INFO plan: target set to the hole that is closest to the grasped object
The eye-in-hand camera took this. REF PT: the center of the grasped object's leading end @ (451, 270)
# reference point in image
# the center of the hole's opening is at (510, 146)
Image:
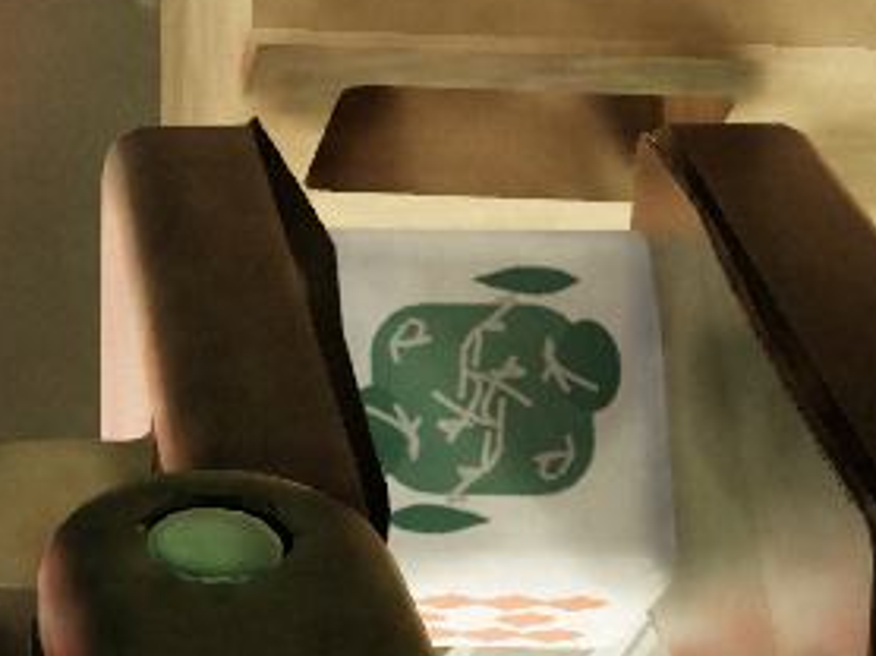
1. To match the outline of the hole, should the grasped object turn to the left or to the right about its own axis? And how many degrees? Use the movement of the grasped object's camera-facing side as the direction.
Right, 2.3 degrees

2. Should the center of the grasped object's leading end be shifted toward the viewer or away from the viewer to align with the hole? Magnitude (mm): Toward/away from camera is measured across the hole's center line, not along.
Away, 3 mm

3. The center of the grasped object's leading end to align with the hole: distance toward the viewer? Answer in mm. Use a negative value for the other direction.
-3

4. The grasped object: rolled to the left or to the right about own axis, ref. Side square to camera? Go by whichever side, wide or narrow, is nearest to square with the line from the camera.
Right

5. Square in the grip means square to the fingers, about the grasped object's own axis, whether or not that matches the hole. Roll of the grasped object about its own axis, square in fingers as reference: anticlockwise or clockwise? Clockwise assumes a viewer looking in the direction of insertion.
Anticlockwise

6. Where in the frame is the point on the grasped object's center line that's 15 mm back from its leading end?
(468, 599)

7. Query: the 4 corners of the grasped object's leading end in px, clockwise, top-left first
(286, 220), (658, 222), (604, 317), (263, 314)

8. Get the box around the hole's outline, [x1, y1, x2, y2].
[299, 83, 742, 204]

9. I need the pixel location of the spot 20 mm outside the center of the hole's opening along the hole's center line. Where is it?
(523, 575)

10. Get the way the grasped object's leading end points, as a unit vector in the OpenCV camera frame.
[0.03, -0.93, 0.37]

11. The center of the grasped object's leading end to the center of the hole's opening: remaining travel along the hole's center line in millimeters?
7 mm

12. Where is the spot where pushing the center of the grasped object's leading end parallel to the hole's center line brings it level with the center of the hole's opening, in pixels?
(448, 131)

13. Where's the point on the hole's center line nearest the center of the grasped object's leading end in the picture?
(514, 284)

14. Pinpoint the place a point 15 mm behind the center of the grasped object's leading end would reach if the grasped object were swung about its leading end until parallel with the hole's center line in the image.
(459, 600)
